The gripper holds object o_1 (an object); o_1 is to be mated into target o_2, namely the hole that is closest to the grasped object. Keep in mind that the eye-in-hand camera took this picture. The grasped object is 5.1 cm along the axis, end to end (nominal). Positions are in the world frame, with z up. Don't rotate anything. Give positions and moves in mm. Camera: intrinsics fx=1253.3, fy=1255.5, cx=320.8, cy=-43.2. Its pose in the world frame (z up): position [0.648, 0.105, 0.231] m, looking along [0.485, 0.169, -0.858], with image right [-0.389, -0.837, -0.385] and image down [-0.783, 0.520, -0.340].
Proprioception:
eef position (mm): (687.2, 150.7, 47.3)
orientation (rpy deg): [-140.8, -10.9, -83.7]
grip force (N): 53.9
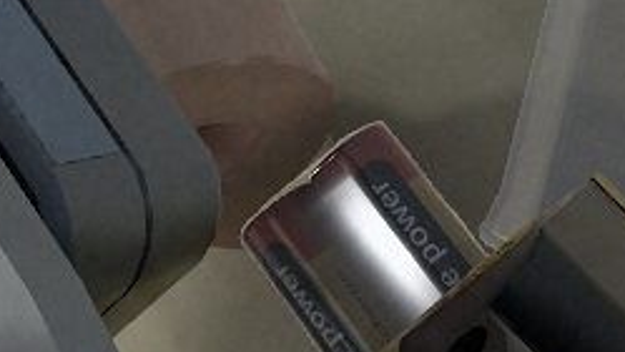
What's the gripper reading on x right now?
687.2 mm
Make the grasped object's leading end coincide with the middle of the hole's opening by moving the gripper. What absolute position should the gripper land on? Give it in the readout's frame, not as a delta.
(690.5, 168.1, 62.9)
